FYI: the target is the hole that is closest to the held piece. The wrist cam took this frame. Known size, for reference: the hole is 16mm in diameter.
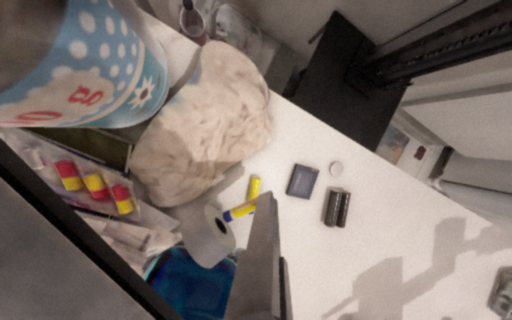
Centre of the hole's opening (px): (220, 225)
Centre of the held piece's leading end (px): (224, 218)
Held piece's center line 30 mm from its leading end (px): (252, 204)
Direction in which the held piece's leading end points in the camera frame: [-0.89, 0.44, 0.13]
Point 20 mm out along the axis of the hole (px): (238, 212)
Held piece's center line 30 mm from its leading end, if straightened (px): (250, 197)
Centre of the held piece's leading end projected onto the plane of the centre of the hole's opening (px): (218, 222)
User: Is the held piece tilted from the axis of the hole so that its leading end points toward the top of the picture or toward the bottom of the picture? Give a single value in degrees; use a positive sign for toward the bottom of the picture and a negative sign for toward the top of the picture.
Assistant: -13
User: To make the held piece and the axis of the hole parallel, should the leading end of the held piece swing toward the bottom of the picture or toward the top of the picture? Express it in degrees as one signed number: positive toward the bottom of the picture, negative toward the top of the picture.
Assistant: 13
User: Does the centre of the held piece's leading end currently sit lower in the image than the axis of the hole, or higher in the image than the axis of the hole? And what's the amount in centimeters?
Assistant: Higher, 0.36 cm
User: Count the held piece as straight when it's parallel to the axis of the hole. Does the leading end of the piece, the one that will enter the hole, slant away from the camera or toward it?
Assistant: away
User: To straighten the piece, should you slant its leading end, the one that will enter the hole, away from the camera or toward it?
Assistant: toward
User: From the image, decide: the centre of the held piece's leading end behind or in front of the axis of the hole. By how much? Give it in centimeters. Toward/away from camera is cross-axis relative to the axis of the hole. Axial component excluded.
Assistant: Hard to tell from this view: probably between 0.40 cm in front and 0.80 cm behind. A closer look or another angle would help.
